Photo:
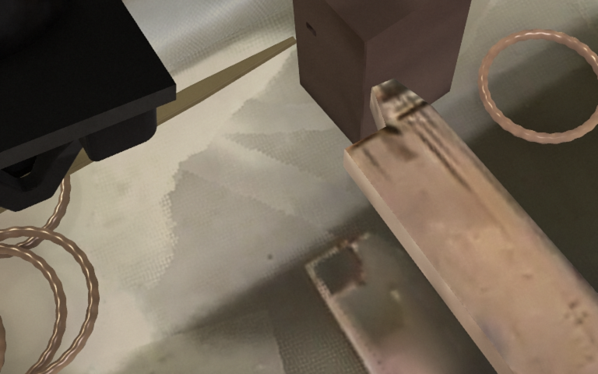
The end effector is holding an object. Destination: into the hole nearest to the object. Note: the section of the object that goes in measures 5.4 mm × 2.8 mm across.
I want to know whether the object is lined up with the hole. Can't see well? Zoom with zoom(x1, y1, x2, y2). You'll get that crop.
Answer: zoom(200, 0, 340, 140)
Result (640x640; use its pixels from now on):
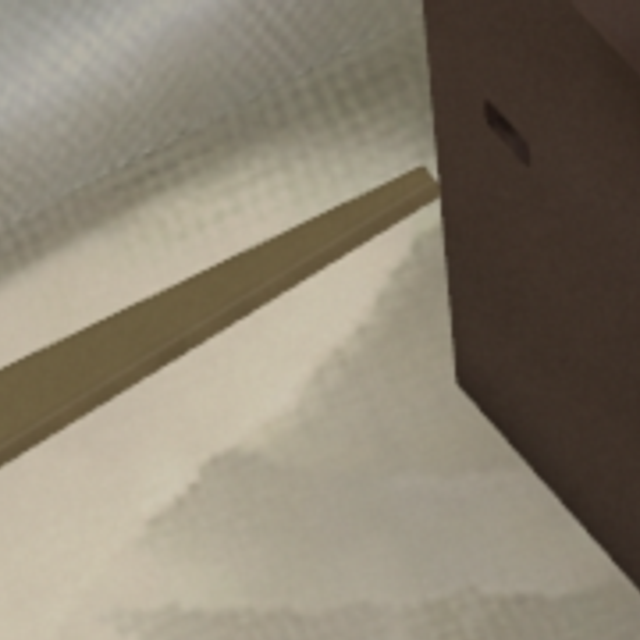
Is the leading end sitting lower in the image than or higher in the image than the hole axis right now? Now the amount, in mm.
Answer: Higher, 0.1 mm
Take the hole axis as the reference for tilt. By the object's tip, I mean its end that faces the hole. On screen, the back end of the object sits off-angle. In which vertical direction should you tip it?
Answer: Down
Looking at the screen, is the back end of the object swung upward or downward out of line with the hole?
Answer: upward
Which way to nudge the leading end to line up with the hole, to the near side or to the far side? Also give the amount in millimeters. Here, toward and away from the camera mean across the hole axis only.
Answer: Far side, 4.6 mm
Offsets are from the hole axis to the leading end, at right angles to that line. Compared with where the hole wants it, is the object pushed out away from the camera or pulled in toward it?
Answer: Pulled in
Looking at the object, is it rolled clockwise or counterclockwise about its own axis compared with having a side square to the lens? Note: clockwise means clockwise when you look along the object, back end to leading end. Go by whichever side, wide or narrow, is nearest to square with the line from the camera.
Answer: Counterclockwise
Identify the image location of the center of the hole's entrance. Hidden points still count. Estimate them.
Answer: (507, 133)
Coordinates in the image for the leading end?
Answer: (432, 180)
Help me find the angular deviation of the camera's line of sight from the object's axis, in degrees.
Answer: 74 degrees
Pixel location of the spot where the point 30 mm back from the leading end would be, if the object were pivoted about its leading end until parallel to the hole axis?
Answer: (125, 375)
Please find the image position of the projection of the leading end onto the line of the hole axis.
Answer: (418, 190)
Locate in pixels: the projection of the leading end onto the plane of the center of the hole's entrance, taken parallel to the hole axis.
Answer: (522, 122)
